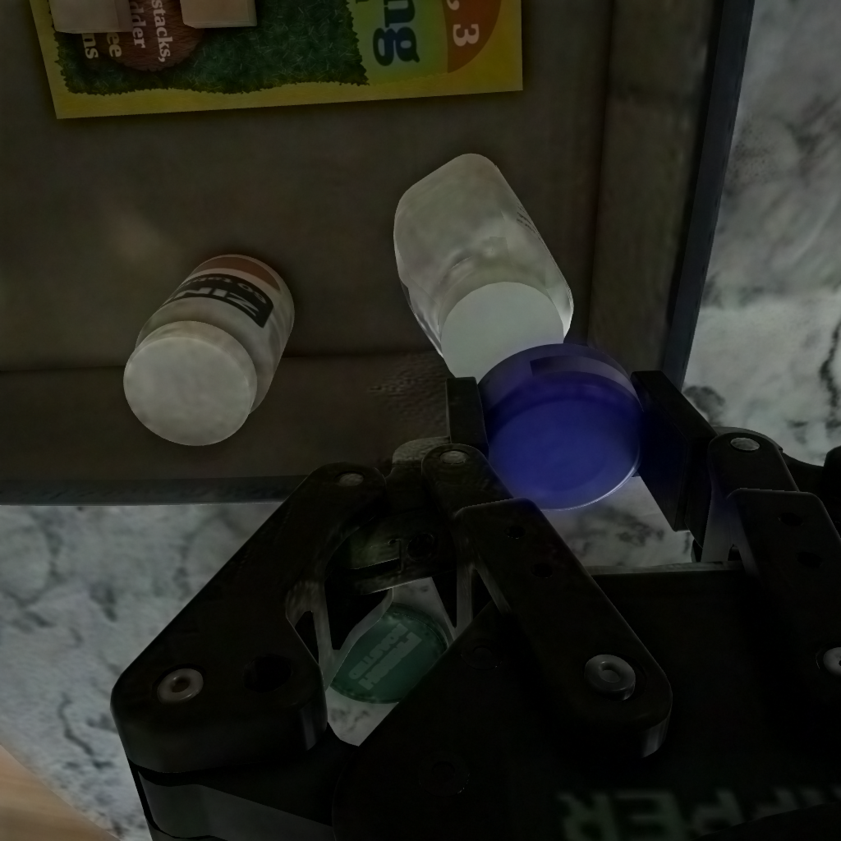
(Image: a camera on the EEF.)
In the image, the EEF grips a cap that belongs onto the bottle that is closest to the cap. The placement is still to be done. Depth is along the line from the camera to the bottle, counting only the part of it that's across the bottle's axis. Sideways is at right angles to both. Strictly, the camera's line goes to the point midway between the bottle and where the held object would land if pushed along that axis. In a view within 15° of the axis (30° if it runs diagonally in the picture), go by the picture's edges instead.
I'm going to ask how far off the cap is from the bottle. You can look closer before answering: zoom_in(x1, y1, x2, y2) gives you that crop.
zoom_in(350, 270, 690, 610)
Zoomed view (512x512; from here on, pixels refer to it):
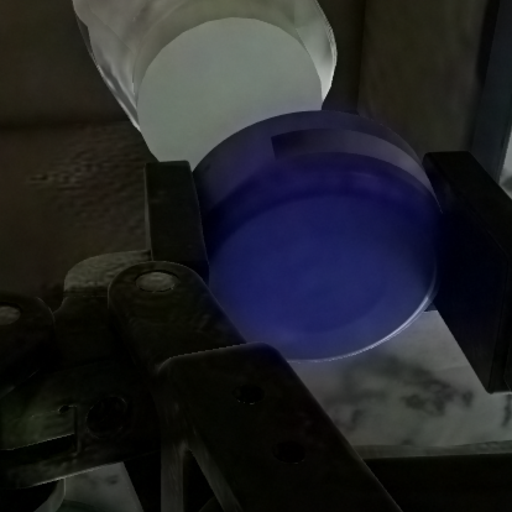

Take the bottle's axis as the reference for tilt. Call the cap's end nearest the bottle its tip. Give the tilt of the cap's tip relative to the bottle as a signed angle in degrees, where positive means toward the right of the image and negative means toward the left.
+5°

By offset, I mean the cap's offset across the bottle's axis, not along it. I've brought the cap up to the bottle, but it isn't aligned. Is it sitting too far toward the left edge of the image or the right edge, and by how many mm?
The right edge, 5.6 mm

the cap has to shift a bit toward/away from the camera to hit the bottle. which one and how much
toward, 3.4 mm

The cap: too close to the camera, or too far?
Too far

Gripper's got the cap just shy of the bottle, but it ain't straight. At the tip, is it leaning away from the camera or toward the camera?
Toward
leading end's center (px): (300, 209)
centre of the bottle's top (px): (229, 106)
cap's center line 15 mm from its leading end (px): (316, 271)
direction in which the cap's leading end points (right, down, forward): [-0.01, -0.64, 0.77]
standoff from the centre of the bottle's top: 41.4 mm
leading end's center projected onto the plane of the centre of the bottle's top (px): (262, 111)
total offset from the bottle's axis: 6.5 mm
